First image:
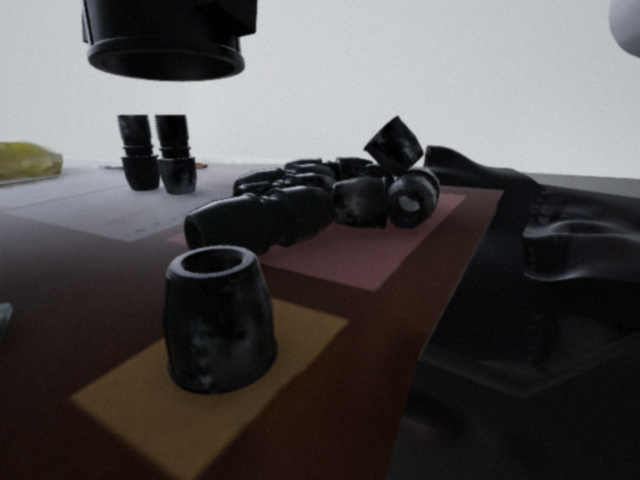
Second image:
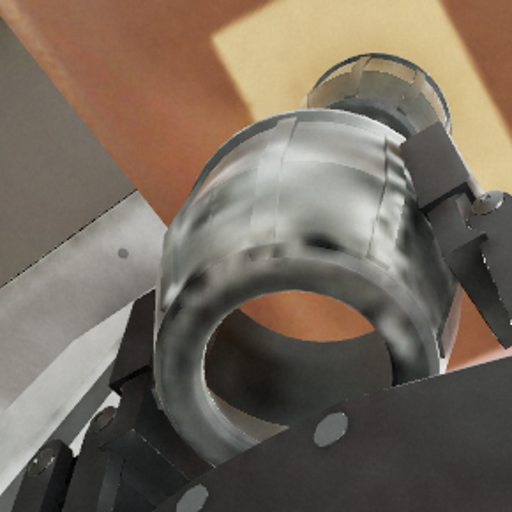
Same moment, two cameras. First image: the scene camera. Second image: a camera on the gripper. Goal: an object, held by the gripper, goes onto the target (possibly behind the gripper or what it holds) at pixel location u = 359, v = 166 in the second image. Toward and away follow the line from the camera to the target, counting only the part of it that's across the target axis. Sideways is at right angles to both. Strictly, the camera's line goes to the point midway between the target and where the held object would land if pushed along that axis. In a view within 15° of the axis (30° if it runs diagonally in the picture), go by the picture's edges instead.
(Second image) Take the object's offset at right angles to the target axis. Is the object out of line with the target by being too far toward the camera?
Yes
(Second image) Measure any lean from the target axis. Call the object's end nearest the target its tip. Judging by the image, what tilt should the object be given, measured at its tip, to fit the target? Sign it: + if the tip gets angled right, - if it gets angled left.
6°
